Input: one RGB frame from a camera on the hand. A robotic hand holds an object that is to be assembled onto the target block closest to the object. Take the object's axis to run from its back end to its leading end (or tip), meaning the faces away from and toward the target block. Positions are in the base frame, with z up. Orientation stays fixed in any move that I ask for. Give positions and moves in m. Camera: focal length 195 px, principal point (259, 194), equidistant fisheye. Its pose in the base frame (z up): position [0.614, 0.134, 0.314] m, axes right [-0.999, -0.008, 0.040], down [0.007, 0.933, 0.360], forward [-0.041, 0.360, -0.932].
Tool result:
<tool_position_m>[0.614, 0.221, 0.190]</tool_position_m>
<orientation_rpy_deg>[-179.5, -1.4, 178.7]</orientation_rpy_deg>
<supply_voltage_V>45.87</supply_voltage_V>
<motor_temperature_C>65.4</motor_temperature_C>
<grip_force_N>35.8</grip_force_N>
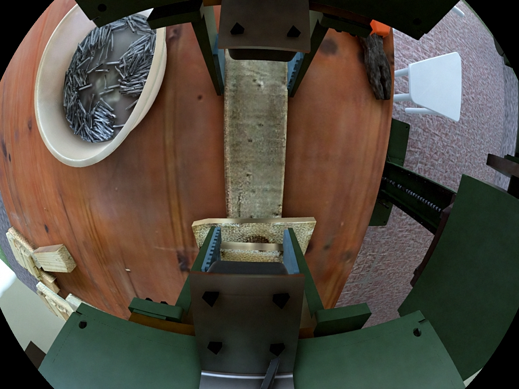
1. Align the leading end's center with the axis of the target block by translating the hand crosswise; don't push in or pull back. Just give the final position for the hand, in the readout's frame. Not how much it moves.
[0.612, 0.229, 0.190]
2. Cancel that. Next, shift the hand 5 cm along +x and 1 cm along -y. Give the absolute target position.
[0.664, 0.211, 0.190]
